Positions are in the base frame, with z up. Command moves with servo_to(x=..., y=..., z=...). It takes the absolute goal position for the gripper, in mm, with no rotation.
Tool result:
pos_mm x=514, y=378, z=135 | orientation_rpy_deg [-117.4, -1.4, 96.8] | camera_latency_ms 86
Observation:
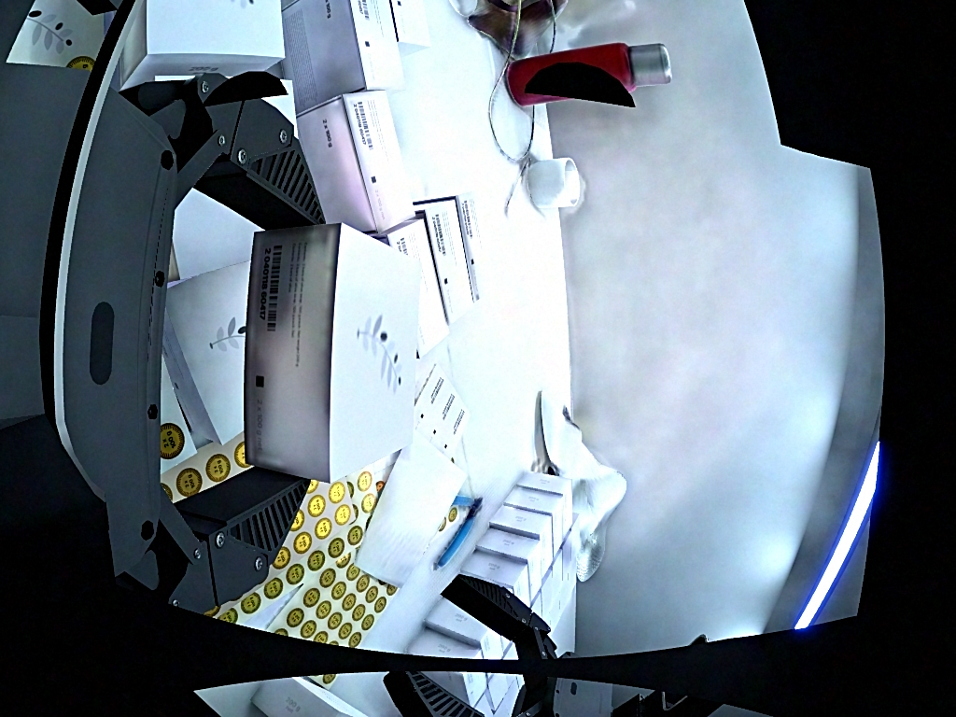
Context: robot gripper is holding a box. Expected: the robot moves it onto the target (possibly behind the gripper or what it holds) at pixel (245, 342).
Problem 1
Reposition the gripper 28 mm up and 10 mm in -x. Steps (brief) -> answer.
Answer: Now at x=514, y=378, z=135
Move by x=-10, y=0, z=28
x: 514 - 10 = 504
y: 378 + 0 = 378
z: 135 + 28 = 163
Answer: servo_to(x=504, y=378, z=163)
